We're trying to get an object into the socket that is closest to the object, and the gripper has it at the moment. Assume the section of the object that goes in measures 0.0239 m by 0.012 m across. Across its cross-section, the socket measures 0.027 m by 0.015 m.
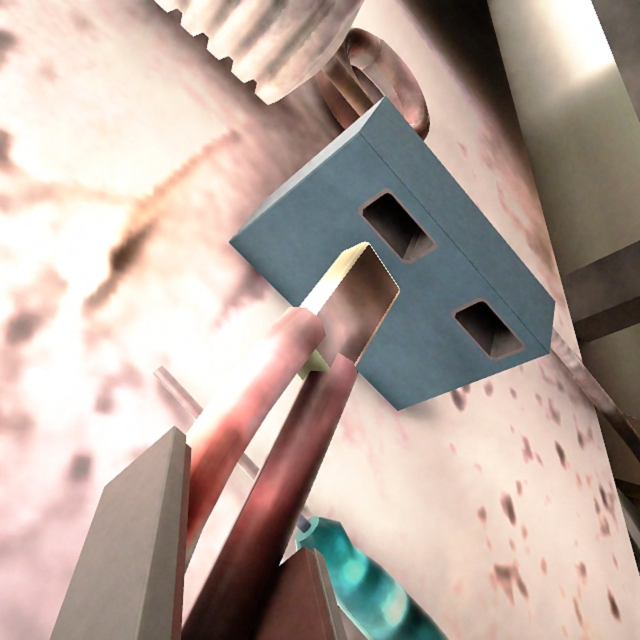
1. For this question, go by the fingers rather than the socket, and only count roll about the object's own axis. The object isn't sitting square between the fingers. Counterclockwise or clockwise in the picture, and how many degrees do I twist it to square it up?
Counterclockwise, 2°

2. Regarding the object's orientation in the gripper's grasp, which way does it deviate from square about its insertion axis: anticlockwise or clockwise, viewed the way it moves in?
Clockwise

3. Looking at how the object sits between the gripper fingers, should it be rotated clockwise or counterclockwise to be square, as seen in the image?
Counterclockwise

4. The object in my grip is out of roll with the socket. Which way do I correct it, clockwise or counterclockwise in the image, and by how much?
Counterclockwise, by 7°.

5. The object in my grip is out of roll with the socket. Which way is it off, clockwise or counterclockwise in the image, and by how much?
Clockwise, by 7°.

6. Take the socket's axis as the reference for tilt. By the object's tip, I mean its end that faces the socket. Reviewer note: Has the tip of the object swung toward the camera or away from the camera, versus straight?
The tip has swung 2° toward the camera.

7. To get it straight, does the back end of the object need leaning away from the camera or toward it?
Toward the camera

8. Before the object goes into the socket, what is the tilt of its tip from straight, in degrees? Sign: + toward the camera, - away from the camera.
+2°

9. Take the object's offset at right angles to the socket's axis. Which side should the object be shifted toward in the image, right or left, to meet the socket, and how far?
Right, 2.0 mm
